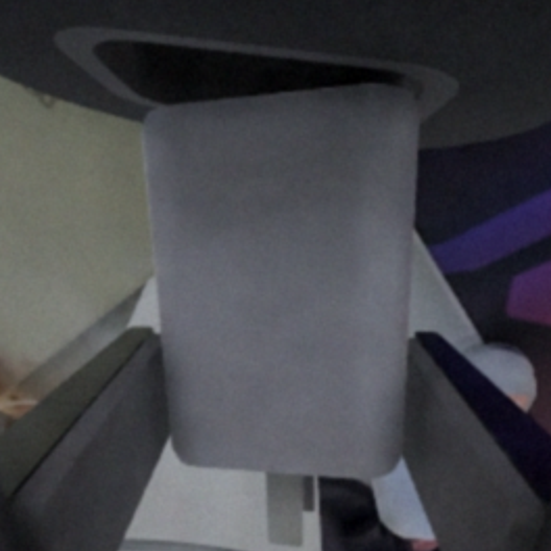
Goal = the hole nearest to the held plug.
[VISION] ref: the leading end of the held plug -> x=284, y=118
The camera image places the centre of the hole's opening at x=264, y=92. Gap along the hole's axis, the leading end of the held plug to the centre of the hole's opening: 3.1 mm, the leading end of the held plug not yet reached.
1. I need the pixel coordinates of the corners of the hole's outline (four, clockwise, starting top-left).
x=69, y=33, x=441, y=75, x=387, y=130, x=145, y=104
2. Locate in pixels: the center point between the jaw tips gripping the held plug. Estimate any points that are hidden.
x=283, y=377
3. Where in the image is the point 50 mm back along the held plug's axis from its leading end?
x=291, y=427
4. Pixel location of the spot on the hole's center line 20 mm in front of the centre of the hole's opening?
x=256, y=233
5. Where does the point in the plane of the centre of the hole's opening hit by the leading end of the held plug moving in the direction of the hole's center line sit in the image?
x=286, y=94
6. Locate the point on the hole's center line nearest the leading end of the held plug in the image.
x=263, y=116
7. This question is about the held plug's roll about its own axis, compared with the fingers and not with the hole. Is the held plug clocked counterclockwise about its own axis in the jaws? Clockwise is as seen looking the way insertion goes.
yes
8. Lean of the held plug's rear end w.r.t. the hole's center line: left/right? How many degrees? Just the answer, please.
right, 6 deg
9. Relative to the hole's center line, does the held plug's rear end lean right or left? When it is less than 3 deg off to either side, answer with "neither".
right
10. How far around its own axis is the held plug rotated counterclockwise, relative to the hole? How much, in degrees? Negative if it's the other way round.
+13
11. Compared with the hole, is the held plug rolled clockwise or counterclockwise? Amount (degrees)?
counterclockwise, 13 deg
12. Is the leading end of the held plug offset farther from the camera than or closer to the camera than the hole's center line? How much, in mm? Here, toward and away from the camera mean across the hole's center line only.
closer, 0.6 mm
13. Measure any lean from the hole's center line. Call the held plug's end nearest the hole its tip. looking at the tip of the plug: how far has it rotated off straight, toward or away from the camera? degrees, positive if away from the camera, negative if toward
+5°
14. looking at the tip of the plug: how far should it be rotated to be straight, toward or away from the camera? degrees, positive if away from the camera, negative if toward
-5°
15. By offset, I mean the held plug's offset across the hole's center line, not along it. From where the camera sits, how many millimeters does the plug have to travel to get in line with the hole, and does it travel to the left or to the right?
3.3 mm, to the left
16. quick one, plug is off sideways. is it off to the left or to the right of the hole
to the right
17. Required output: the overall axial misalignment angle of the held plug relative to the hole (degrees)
8 deg
